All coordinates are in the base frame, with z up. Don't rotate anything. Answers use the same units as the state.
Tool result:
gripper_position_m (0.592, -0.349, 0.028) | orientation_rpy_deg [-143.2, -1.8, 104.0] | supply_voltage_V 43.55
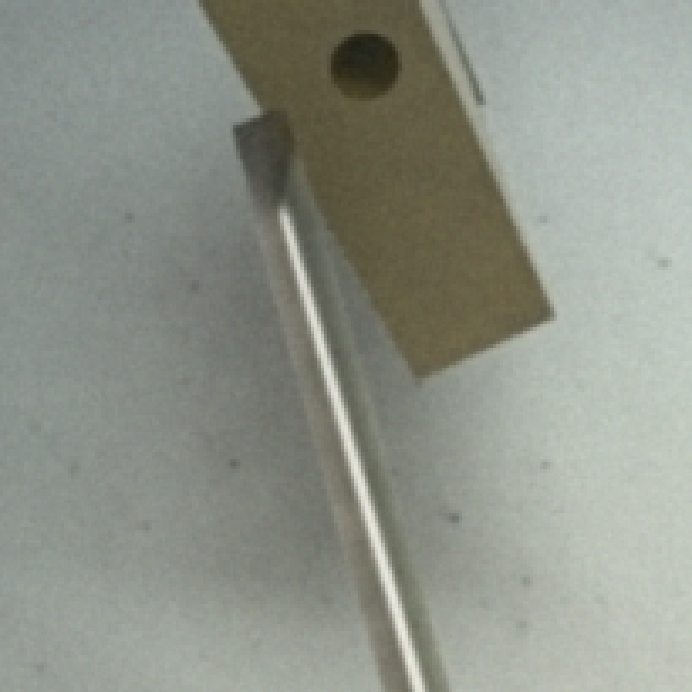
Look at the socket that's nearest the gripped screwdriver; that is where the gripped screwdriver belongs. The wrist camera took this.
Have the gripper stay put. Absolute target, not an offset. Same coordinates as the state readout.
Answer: (0.592, -0.349, 0.028)
